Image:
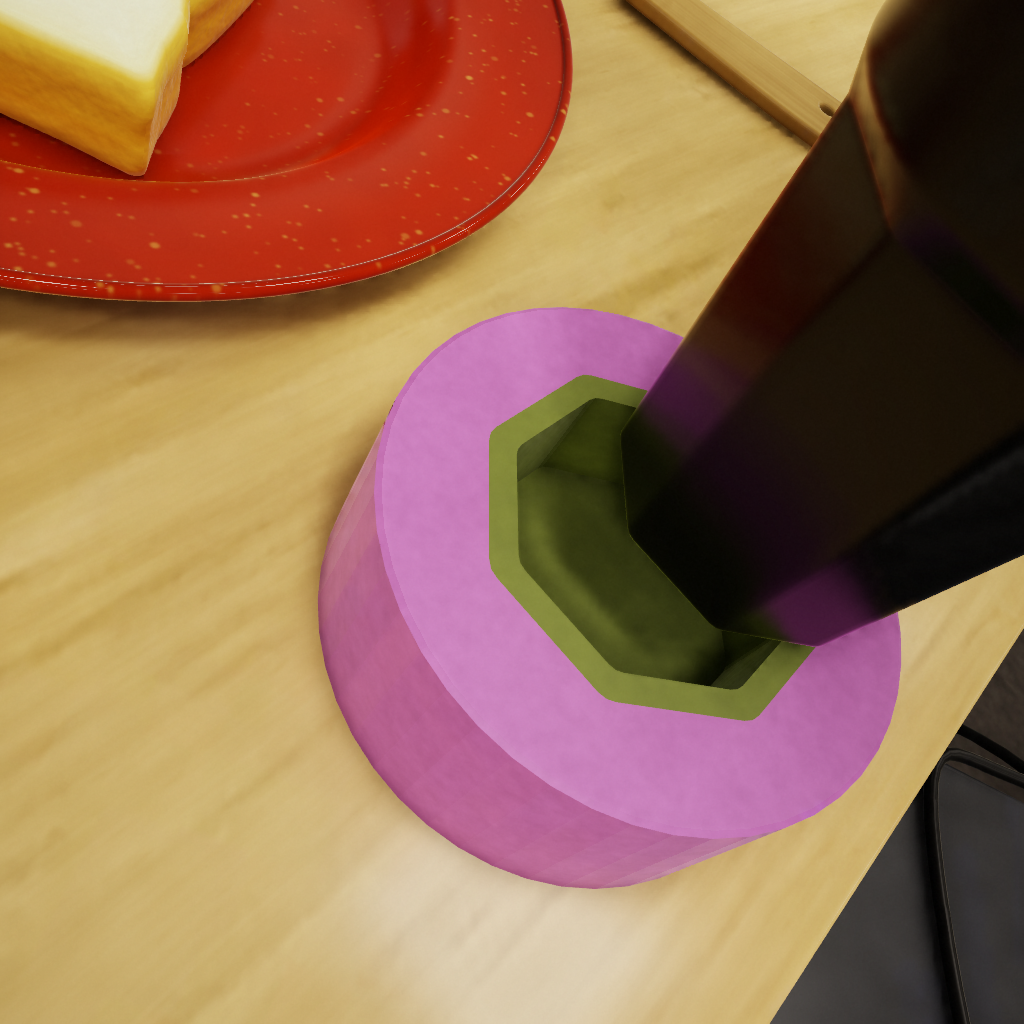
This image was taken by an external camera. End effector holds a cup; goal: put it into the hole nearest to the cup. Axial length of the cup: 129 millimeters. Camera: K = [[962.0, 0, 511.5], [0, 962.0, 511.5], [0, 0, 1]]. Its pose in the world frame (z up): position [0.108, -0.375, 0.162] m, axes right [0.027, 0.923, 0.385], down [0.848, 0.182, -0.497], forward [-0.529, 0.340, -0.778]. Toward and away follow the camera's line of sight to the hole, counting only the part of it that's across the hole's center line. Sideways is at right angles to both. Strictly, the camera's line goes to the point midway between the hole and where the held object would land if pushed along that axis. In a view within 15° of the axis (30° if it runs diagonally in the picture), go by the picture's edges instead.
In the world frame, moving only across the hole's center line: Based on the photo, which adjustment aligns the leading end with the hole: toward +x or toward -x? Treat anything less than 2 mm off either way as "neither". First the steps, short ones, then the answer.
Move toward the bottom of the picture ≈ -6.9 mm, along [0.72, 0.70, 0.00]
Move further from the camera ≈ -14.4 mm, along [-0.70, 0.72, 0.00]
x: -6.9 × 0.72 + -14.4 × -0.7 = 5.1 mm
Answer: +x

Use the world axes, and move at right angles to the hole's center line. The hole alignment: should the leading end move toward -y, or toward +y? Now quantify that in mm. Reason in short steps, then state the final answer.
Move toward the bottom of the picture ≈ -6.9 mm, along [0.72, 0.70, 0.00]
Move further from the camera ≈ -14.4 mm, along [-0.70, 0.72, 0.00]
y: -6.9 × 0.7 + -14.4 × 0.72 = -15.2 mm
Answer: -y, 15.2 mm

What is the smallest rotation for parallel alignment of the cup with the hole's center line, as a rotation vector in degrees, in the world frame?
[0, -1, 0]

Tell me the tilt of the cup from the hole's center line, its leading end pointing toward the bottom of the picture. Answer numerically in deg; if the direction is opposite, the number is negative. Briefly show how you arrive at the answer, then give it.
Leading end at (745, 511)
50 mm back along its center line: (951, 335)
If it were straight, that would be at (951, 332)
The difference has a component of 1.9 px toward the bottom of the picture
At about 7.34 px/mm, that's 1.9 / 7.34 = 0.3 mm
Its back end leans asin(0.3 / 50) = 0° that way
Answer: 0

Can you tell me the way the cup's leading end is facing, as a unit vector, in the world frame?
[-0.01, 0.01, -1.00]

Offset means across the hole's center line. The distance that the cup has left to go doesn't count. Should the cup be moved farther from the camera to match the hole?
No

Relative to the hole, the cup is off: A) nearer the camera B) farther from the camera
B

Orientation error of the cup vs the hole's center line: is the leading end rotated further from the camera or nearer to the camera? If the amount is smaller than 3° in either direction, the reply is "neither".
neither

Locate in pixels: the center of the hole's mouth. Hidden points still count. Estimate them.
(661, 534)

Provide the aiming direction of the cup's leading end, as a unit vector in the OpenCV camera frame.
[-0.38, 0.49, 0.79]

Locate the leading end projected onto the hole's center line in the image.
(675, 521)

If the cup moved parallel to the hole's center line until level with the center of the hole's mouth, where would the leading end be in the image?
(730, 524)

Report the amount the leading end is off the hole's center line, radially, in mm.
16.0 mm
